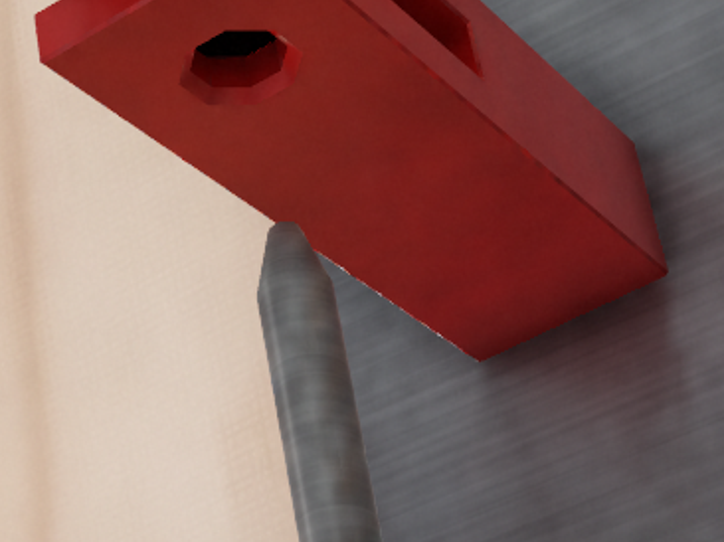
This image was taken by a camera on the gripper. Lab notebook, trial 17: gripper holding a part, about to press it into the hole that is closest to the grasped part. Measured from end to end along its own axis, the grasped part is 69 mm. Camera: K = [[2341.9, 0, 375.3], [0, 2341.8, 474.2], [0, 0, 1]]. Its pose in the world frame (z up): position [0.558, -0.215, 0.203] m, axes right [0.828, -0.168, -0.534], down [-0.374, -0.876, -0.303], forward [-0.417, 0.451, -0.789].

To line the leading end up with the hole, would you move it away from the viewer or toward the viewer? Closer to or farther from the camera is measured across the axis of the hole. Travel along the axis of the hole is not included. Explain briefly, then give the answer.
Leading end at (283, 227), hole at (240, 67)
Gap along the axis ≈ 14.6 mm
Pushed straight in, it lands at (256, 77)
Its miss has a component of 12.5 px away from the viewer
Scale that way ≈ 7.6 px/mm
Offset = 12.5 / 7.6 = 1.6 mm
So: toward

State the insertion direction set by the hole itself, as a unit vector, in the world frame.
[0.00, 1.00, 0.00]

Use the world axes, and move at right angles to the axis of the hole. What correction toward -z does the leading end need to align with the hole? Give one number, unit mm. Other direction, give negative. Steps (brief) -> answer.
Move to the right ≈ -1.1 mm, along [0.87, 0.00, -0.49]
Move away from the viewer ≈ -1.6 mm, along [-0.49, 0.00, -0.87]
z: -1.1 × -0.49 + -1.6 × -0.87 = 1.9 mm
So: -1.9

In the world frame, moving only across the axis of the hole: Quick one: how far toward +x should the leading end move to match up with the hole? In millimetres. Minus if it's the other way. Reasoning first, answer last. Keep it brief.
Move to the right ≈ -1.1 mm, along [0.87, 0.00, -0.49]
Move away from the viewer ≈ -1.6 mm, along [-0.49, 0.00, -0.87]
x: -1.1 × 0.87 + -1.6 × -0.49 = -0.2 mm
So: -0.2

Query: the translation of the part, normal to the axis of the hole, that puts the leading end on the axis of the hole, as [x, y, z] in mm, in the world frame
[-0.1, 0.0, 2.0]

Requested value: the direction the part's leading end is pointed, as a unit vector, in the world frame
[-0.01, 1.00, -0.01]

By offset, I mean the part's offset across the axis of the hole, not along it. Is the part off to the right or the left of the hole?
It's off to the right.

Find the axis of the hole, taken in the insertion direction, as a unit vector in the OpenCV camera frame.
[-0.17, -0.88, 0.45]

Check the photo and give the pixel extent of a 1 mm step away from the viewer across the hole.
7.7

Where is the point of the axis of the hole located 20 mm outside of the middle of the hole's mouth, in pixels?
(278, 277)

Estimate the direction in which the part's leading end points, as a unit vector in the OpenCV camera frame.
[-0.17, -0.87, 0.46]

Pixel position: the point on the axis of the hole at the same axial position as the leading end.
(267, 218)

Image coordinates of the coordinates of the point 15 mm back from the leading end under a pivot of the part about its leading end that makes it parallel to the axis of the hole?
(313, 393)
